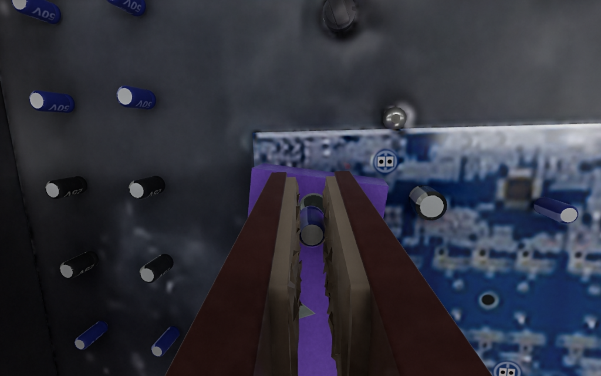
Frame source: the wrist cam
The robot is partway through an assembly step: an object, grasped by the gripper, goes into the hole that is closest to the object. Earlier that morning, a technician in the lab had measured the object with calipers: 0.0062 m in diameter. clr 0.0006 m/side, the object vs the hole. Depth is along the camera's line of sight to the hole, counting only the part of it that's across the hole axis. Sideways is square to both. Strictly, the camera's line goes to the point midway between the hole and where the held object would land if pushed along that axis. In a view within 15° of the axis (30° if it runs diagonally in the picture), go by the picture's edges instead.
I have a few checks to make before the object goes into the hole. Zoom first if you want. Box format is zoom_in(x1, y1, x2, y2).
zoom_in(270, 150, 370, 250)
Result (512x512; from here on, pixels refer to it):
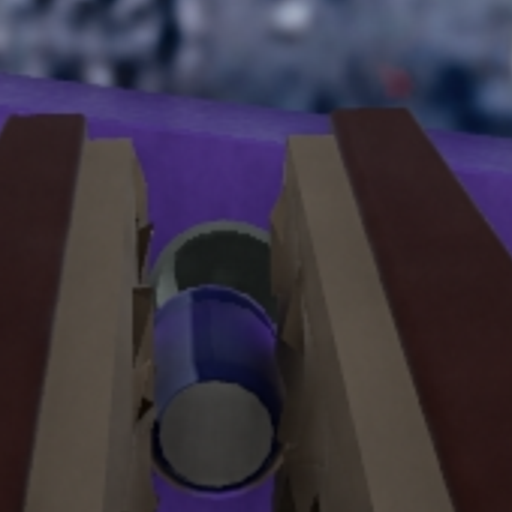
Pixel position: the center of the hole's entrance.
(226, 298)
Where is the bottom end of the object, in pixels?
(209, 344)
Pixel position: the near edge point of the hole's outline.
(253, 235)
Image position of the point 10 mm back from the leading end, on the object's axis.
(215, 425)
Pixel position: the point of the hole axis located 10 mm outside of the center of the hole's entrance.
(204, 351)
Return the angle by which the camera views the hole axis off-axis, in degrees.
15.5°
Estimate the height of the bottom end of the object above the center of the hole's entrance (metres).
0.0087 m
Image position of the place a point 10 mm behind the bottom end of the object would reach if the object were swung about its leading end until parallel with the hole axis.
(182, 410)
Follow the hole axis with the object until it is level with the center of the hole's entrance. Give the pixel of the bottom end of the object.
(229, 299)
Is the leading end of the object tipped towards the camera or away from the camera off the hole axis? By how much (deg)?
towards, 0.4°
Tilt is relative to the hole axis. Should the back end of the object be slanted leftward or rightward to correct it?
It should be slanted leftward.
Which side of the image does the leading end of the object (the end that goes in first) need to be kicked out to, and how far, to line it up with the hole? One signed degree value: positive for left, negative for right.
-8.7°
